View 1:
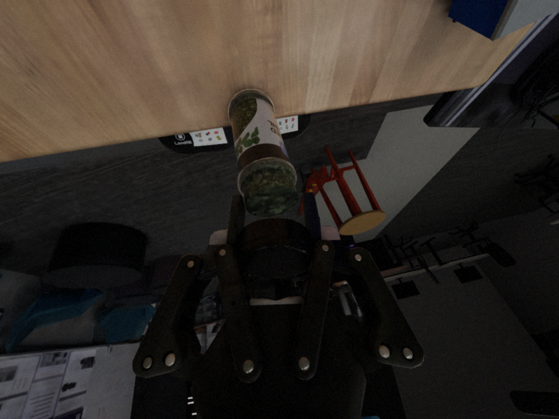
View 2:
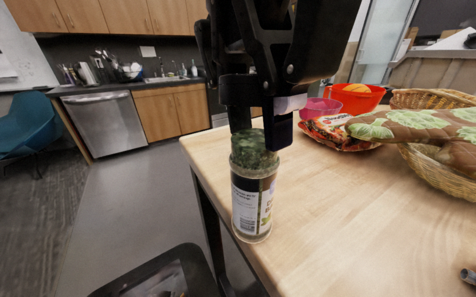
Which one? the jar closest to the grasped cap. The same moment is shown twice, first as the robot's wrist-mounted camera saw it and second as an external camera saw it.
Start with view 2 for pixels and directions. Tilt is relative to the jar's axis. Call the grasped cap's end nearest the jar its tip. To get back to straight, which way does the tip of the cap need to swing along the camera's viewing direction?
Away from the camera

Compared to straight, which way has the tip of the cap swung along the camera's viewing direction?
Toward the camera

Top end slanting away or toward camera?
away

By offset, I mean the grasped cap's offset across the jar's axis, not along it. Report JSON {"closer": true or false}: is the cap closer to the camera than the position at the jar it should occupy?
{"closer": false}

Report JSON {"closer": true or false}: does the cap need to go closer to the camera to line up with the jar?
{"closer": true}

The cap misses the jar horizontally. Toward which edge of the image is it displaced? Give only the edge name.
left
